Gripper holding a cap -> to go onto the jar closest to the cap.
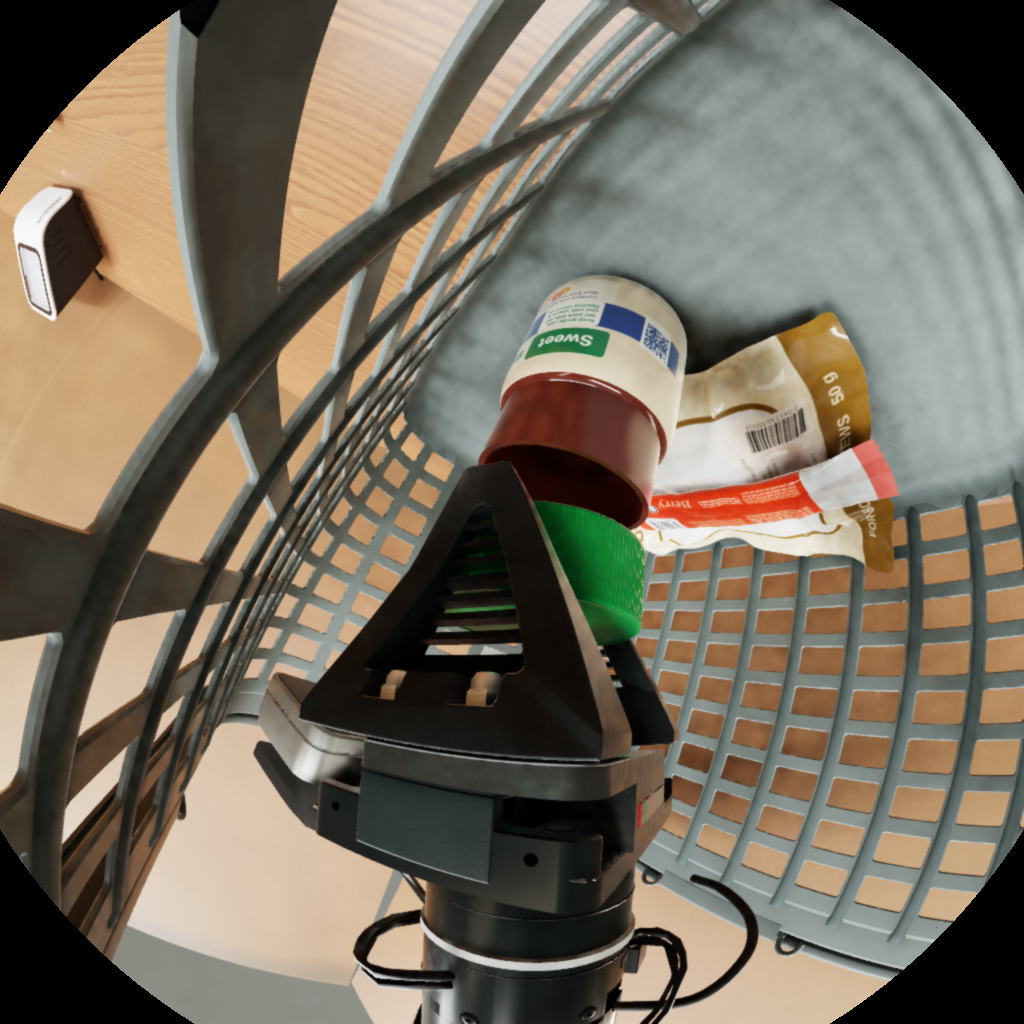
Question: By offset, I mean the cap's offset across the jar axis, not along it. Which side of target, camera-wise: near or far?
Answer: Far.
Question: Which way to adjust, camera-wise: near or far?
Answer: Near.
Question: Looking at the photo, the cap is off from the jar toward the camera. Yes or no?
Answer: No
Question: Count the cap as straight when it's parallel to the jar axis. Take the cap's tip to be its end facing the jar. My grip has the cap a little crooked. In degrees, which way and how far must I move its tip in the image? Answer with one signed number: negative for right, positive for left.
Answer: -12°
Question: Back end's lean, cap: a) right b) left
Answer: a
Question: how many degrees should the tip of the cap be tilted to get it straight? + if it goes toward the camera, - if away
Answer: +8°
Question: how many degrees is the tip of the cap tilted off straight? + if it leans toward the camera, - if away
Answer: -8°
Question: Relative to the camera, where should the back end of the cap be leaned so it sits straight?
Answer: Away from the camera
